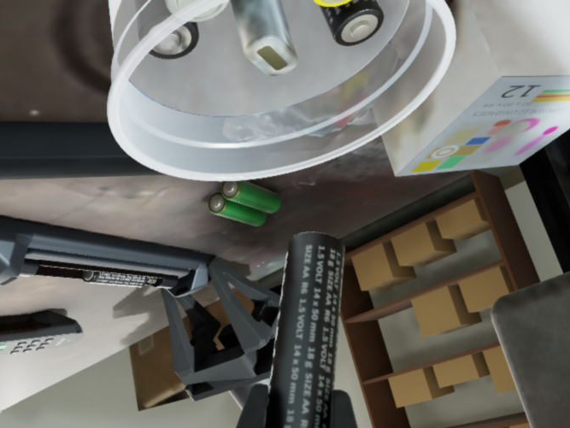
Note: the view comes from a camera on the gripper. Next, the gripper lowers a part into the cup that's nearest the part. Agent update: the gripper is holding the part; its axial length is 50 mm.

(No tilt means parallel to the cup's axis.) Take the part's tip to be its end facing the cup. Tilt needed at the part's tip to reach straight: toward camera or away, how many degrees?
Toward, 12.6°

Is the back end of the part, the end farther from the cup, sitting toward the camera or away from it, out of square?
Toward the camera

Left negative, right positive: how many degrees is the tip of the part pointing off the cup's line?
19.5°

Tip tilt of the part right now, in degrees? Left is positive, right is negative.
-19.5°

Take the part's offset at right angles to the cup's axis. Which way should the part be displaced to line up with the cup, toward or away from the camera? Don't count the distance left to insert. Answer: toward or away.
toward

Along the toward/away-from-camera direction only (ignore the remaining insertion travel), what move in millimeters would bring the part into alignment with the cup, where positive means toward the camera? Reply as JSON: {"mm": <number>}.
{"mm": 14.4}

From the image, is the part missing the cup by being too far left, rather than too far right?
Yes

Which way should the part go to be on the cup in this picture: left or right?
right

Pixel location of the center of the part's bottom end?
[316, 243]

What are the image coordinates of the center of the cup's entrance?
[286, 102]

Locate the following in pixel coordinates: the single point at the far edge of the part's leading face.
[318, 255]

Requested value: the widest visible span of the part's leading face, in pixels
57

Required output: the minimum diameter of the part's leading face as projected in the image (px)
25

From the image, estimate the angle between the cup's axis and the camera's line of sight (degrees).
60.0

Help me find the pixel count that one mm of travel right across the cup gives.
4.2

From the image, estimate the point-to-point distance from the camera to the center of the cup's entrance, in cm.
13.8 cm

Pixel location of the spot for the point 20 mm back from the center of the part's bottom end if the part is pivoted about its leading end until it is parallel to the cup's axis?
[338, 321]
